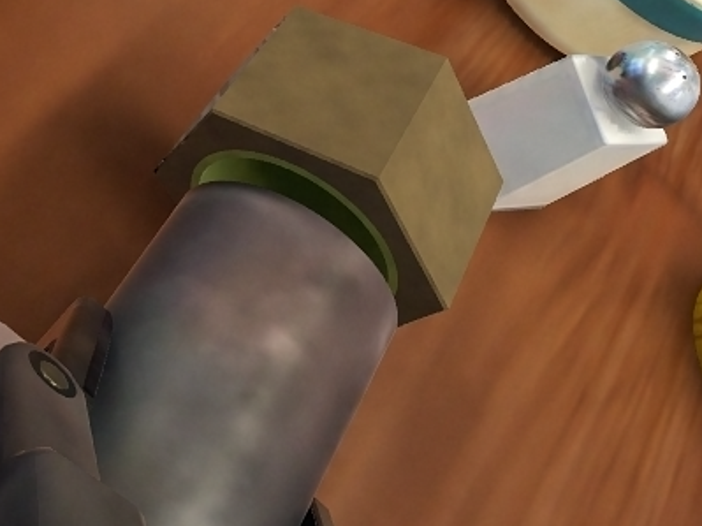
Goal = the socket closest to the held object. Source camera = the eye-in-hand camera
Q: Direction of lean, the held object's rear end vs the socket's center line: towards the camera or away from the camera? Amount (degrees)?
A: 0°
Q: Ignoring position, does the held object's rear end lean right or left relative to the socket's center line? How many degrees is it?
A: 0°
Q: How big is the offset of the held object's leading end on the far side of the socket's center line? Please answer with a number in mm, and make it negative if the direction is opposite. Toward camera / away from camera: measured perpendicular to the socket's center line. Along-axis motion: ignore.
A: -21.1
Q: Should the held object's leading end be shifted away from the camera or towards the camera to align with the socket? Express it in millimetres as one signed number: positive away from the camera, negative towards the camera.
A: 21.1
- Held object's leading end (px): (282, 268)
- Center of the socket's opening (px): (288, 236)
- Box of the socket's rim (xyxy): [198, 157, 387, 309]
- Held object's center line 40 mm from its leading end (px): (161, 468)
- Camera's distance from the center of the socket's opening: 18.6 cm
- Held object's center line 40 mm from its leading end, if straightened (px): (160, 468)
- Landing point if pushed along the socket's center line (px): (326, 197)
